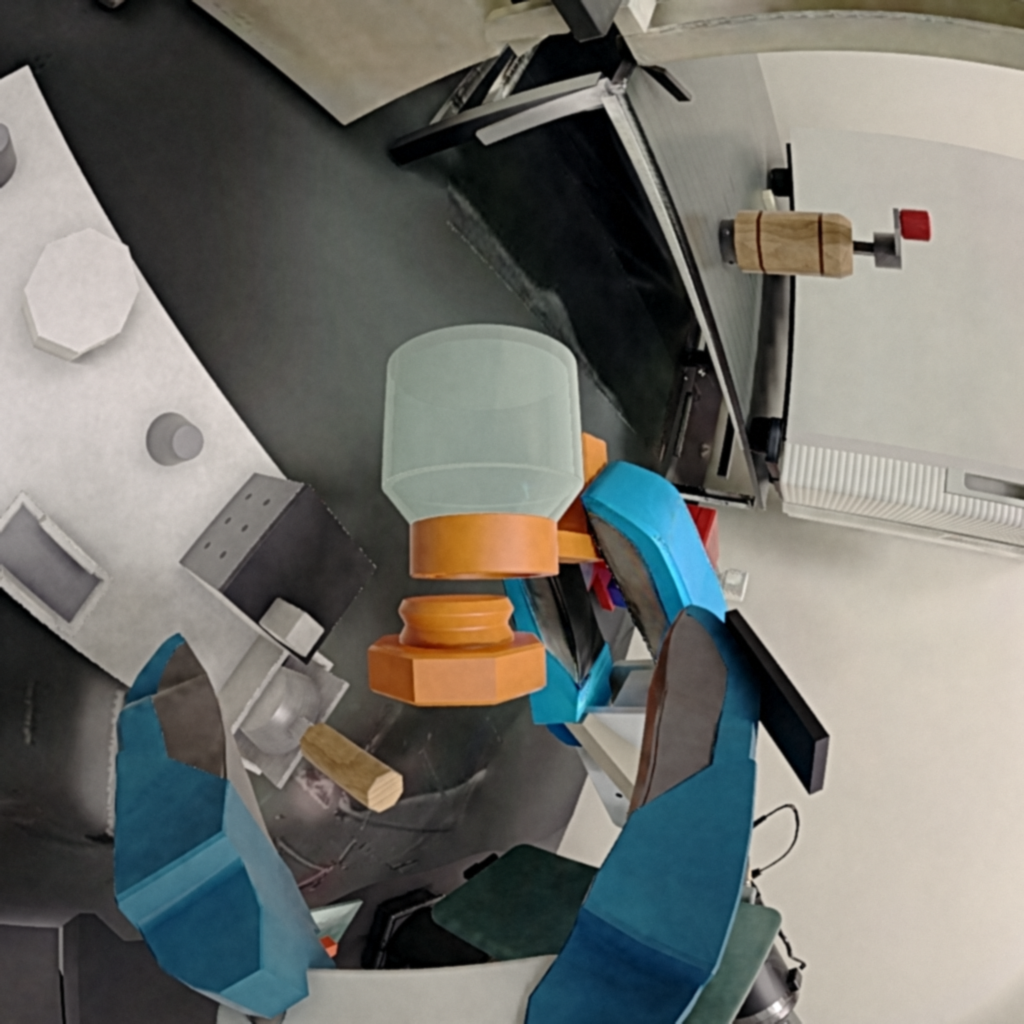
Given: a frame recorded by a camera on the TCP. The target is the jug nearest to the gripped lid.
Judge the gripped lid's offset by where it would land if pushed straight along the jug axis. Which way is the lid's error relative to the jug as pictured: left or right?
Left
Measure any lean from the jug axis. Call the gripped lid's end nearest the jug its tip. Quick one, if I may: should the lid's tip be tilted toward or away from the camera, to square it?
Away
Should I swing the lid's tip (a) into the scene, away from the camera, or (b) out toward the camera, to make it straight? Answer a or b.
a
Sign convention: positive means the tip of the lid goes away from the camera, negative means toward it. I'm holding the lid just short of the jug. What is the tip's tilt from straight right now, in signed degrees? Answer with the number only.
-4.0
